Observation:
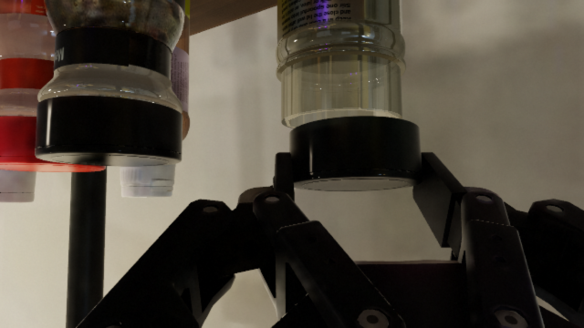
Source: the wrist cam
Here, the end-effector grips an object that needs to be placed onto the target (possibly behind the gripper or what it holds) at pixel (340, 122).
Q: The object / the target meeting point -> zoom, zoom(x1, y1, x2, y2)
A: zoom(200, 0, 470, 270)
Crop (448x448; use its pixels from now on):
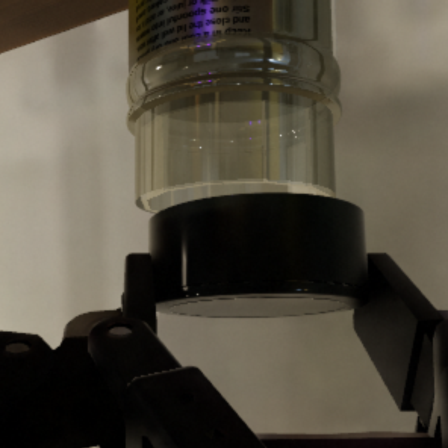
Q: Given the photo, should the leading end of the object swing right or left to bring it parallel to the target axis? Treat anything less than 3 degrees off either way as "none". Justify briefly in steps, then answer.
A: Leading end at (253, 222)
20 mm back along its center line: (256, 299)
If it were straight, that would be at (255, 300)
The difference has a component of 0.5 px right
At about 4.01 px/mm, that's 0.5 / 4.01 = 0.1 mm
Its rear end leans asin(0.1 / 20) = 0° that way
Final answer: none
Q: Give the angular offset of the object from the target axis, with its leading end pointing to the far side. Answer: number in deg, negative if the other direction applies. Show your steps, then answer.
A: If it were straight, the object would be seen about 80° from end-on
It's seen about 76° from end-on
Its rear end leans 80 - 76 = 4° to the near side, so its leading end points to the far side
Final answer: 4
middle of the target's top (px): (233, 202)
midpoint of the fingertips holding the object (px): (252, 285)
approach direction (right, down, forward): [-0.01, -1.00, 0.10]
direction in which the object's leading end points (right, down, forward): [-0.01, -0.99, 0.17]
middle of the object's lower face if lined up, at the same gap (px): (234, 222)
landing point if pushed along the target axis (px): (253, 202)
